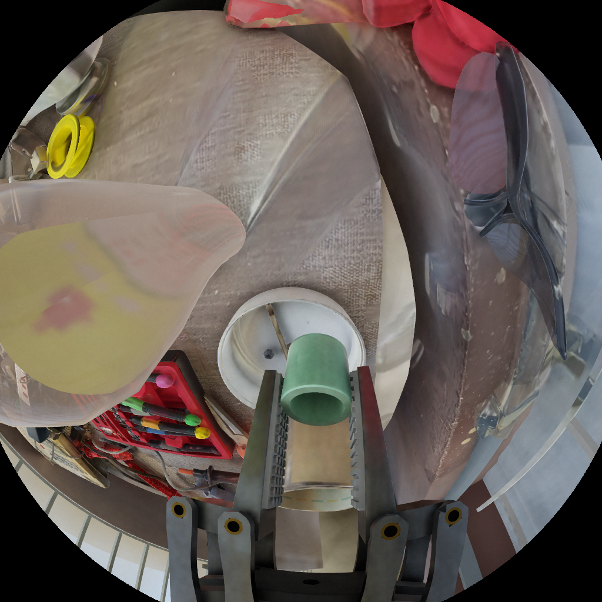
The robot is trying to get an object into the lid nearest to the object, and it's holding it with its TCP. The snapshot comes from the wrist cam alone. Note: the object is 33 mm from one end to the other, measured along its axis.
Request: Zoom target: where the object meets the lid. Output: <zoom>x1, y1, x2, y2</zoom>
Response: <zoom>160, 40, 530, 410</zoom>
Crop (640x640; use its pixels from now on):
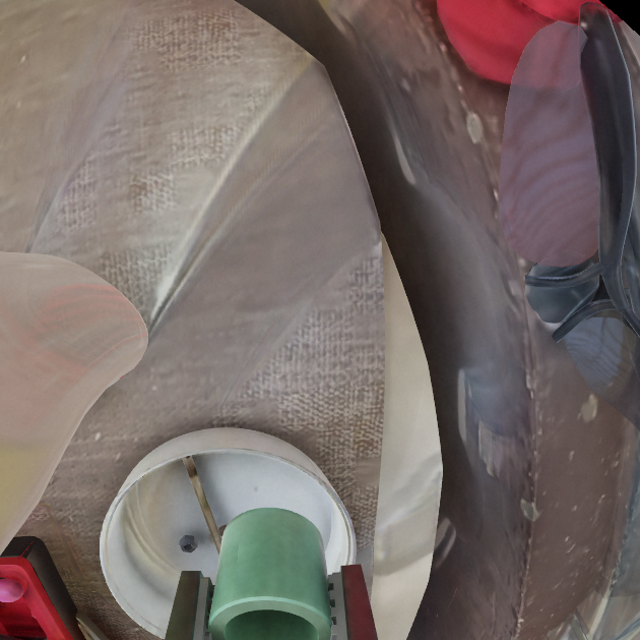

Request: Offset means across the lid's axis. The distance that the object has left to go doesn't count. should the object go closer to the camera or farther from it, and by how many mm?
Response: farther from the camera, 25.1 mm

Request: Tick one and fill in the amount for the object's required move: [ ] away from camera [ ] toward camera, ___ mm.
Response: Away from camera, 25.1 mm

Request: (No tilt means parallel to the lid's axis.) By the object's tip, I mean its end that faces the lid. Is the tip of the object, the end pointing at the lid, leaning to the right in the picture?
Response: Yes

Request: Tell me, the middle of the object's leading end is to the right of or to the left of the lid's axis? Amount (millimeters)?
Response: Right, 14.9 mm

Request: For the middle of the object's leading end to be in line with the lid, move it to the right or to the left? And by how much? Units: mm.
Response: Left, 14.9 mm

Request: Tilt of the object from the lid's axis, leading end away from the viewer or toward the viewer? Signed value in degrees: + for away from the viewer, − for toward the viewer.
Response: -6

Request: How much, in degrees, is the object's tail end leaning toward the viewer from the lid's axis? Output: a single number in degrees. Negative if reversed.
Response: -6

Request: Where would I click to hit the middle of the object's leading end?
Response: (273, 543)

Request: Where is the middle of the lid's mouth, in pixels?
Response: (227, 570)

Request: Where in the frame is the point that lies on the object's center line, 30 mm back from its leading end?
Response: (271, 630)

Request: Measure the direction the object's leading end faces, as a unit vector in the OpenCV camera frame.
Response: [0.07, -0.48, 0.87]

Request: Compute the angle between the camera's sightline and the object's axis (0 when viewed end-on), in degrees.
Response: 42 deg

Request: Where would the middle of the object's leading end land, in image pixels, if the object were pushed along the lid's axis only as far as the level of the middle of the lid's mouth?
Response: (267, 507)

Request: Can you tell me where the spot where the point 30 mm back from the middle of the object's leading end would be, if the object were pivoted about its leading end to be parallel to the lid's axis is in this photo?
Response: (285, 621)

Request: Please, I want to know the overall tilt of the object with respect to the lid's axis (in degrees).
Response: 8 deg
